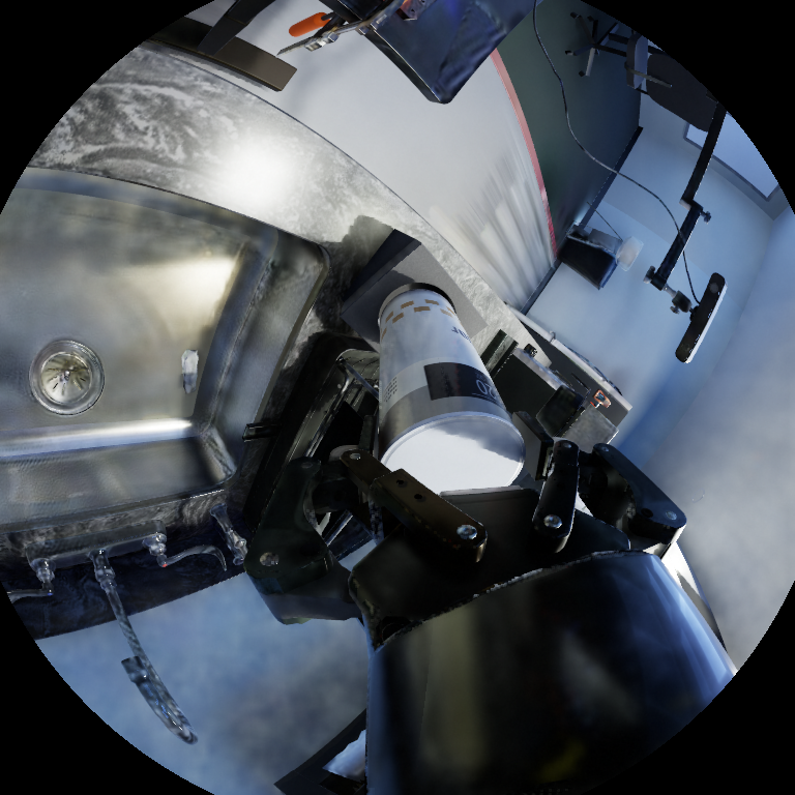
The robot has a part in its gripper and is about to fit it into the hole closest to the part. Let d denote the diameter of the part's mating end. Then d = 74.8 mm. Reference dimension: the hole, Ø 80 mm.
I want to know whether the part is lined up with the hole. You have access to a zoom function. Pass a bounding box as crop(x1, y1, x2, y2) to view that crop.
crop(260, 180, 610, 530)
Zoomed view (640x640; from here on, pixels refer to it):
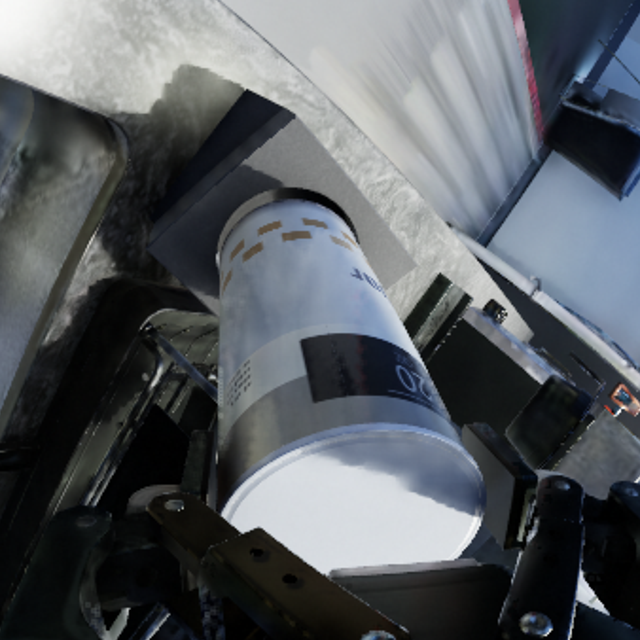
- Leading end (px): [289, 266]
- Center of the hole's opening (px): [289, 257]
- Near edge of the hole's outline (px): [266, 191]
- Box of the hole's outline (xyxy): [216, 187, 359, 322]
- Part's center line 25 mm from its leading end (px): [295, 286]
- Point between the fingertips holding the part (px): [337, 448]
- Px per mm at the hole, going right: 1.8
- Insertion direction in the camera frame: [-0.05, -0.56, 0.83]
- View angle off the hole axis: 21°
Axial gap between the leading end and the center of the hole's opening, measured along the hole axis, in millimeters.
Hard to tell from this far: roughly 0 to 19 mm. A closer look would settle it.
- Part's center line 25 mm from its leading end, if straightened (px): [295, 283]
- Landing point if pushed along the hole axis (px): [286, 257]
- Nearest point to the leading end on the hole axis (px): [292, 266]
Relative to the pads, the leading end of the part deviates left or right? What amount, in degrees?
1° left
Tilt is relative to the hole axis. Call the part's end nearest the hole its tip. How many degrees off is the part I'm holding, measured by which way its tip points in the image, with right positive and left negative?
2°
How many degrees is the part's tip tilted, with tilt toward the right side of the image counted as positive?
2°
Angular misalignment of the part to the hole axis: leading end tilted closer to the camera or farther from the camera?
Closer
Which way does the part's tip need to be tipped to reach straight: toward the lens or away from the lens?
Away from the lens, by 3°.
